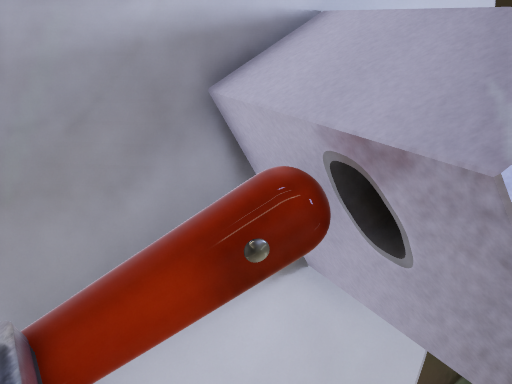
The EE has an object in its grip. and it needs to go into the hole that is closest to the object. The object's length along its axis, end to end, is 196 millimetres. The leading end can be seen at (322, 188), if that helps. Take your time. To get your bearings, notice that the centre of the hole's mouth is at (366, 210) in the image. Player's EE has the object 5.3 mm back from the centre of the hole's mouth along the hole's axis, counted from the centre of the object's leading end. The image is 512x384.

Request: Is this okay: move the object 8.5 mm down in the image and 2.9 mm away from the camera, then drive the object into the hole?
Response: No. Swing the object's rear end 5 degrees down in the image and 11 degrees toward the camera, pivoting on its leading end. Then make that move, and slide it straight in.
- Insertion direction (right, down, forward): [0.79, -0.58, 0.21]
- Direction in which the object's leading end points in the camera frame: [0.85, -0.53, 0.01]
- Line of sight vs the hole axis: 71 degrees
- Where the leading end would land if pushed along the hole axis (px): (343, 172)
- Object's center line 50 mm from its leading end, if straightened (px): (102, 354)
